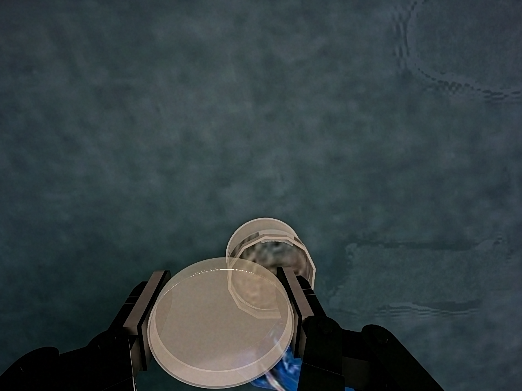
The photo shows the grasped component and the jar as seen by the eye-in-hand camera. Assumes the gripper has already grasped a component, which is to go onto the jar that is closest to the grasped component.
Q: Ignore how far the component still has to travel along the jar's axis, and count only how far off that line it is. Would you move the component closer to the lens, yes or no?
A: No
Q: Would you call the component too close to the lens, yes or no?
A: Yes
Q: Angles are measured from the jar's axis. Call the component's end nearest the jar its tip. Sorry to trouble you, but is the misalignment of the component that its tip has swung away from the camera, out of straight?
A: No
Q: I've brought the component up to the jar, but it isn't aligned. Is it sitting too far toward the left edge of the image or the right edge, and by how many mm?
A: The left edge, 26.7 mm
